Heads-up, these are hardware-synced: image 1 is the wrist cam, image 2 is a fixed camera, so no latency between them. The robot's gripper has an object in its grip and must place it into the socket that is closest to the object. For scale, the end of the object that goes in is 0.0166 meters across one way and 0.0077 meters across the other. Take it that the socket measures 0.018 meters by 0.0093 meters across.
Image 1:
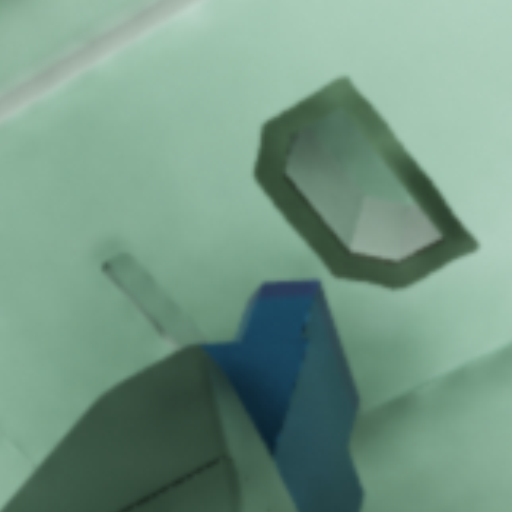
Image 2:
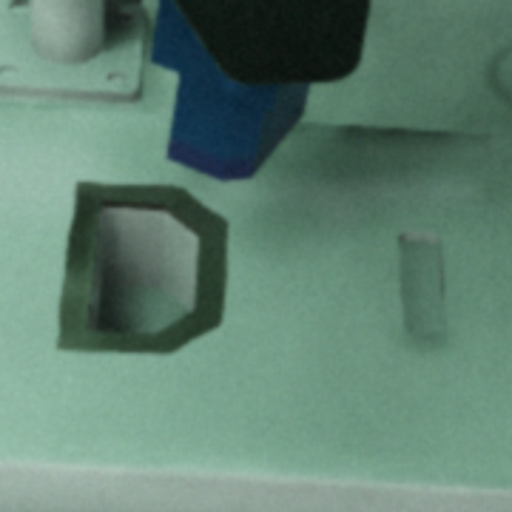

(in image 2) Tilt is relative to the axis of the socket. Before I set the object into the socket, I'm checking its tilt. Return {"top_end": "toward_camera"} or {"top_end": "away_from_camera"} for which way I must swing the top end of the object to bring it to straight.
{"top_end": "toward_camera"}
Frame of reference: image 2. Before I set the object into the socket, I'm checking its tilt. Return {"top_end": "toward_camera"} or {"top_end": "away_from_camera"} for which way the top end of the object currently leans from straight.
{"top_end": "away_from_camera"}
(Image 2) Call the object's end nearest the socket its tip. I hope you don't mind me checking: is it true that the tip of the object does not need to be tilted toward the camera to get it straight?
Yes
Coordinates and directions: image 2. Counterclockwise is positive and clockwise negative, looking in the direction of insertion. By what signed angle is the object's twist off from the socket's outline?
-21°
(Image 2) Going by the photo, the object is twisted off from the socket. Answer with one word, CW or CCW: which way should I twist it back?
CCW
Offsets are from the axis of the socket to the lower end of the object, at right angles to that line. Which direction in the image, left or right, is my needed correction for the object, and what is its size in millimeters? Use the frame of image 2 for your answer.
Left, 8 mm
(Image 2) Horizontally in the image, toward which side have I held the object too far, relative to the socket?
The right.
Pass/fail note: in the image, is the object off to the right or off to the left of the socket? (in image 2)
Off to the right
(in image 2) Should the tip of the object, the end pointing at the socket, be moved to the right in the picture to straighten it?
Yes
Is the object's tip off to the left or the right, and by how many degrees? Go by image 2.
The left, 6°
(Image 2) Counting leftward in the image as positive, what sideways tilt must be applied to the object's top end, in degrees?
6°
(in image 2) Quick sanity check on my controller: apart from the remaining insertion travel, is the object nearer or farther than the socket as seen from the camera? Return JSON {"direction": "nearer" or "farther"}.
{"direction": "farther"}
